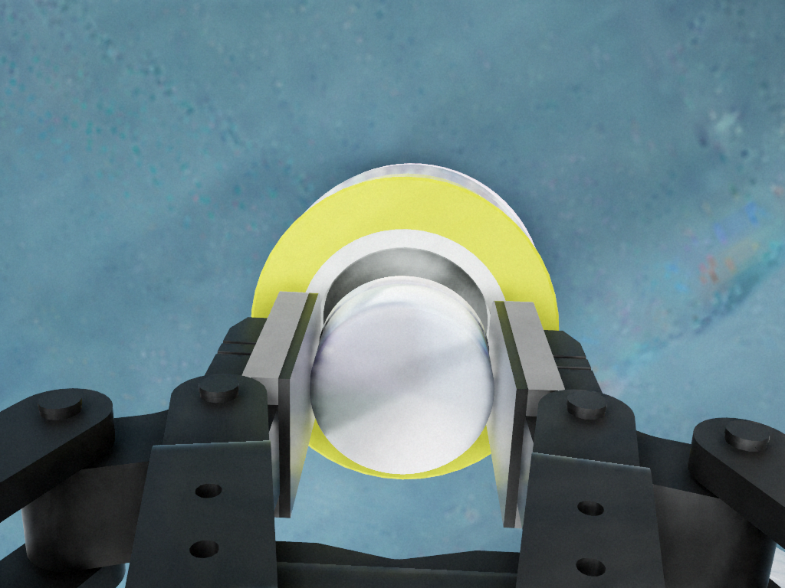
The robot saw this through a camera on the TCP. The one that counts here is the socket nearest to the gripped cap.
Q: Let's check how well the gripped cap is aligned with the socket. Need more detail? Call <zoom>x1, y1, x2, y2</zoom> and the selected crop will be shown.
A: <zoom>210, 160, 530, 480</zoom>
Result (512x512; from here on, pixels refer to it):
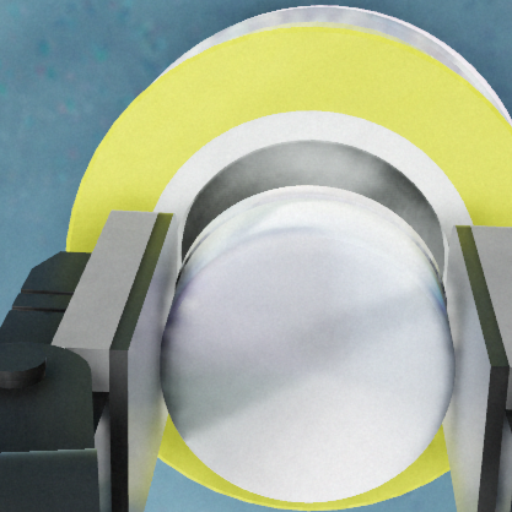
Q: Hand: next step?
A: Tilt the gripped cap's back end 8.1° toward the top of the picture, pivoting on its leading end. Shift the gripped cap 3.2 mm toward the top of the picture. Then guide it straight in.
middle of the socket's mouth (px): (310, 275)
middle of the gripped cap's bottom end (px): (310, 307)
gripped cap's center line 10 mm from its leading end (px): (308, 340)
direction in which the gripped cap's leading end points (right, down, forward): [0.03, -0.29, 0.96]
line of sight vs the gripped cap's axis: 20.5°
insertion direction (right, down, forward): [0.03, -0.15, 0.99]
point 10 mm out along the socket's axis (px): (308, 293)
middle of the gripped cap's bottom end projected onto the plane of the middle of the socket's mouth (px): (310, 303)
